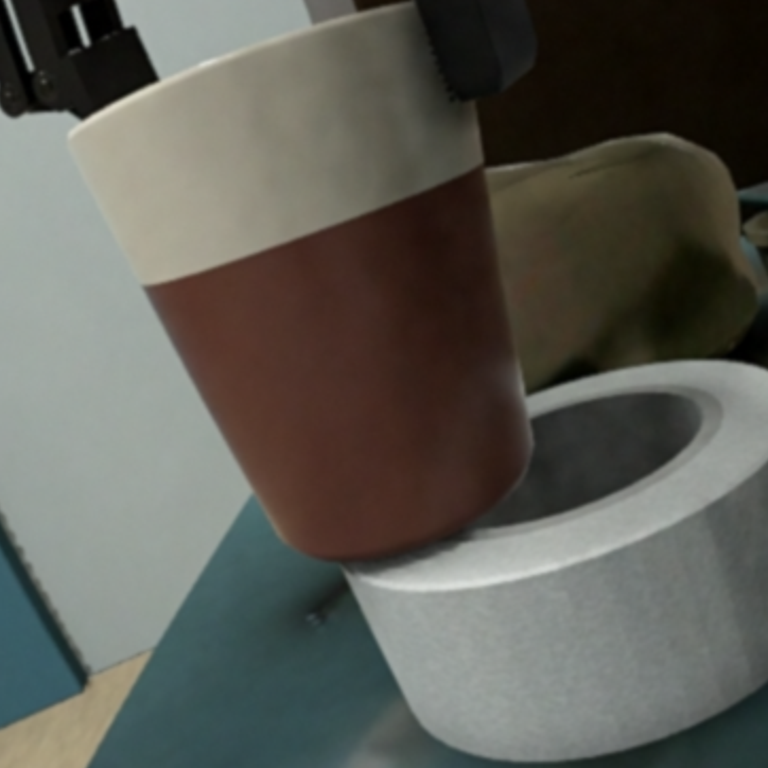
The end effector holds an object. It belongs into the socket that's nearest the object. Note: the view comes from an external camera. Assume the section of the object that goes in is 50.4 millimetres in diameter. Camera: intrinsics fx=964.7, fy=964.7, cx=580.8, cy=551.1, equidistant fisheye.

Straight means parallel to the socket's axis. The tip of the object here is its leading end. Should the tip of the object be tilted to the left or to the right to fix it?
The tip should be tilted to the right.
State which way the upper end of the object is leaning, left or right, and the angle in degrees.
Right, 3 degrees
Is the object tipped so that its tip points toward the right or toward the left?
Its tip points toward the left.
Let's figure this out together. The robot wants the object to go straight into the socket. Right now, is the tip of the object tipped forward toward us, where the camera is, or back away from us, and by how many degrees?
Back away from us, 4 degrees.
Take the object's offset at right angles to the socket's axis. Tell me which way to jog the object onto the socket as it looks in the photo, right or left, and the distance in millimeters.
Right, 27 millimeters
